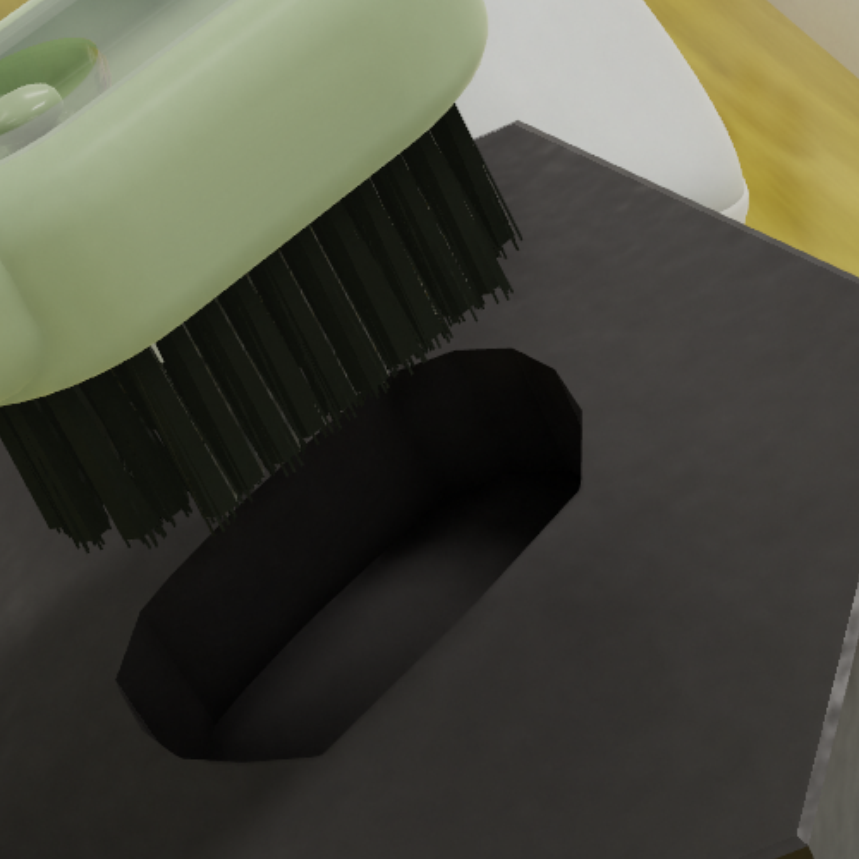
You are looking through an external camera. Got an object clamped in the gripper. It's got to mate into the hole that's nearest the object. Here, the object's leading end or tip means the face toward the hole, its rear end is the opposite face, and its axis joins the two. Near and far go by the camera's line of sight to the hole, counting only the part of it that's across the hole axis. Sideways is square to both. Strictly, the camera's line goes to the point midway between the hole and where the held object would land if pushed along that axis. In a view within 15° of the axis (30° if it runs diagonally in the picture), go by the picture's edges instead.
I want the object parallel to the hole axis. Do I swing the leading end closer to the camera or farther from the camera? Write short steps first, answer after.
If it were straight, the object would be seen about 49° from end-on
It's seen about 62° from end-on
Its rear end leans 62 - 49 = 13° farther from the camera, so its leading end points closer to the camera
So: Farther

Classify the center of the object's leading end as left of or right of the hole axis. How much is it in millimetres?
2.6 mm right

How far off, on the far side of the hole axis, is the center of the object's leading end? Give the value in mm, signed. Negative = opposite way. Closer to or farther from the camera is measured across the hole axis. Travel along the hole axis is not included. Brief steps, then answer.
Leading end at (292, 381), hole at (356, 549)
Gap along the axis ≈ 27.7 mm
Pushed straight in, it lands at (390, 558)
Its miss has a component of 24.7 px closer to the camera
Scale that way ≈ 6.89 px/mm
Offset = 24.7 / 6.89 = 3.6 mm
So: -3.6

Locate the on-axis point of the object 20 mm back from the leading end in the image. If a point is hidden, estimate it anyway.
(204, 212)

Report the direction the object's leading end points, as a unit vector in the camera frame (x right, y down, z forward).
[0.41, 0.78, 0.48]
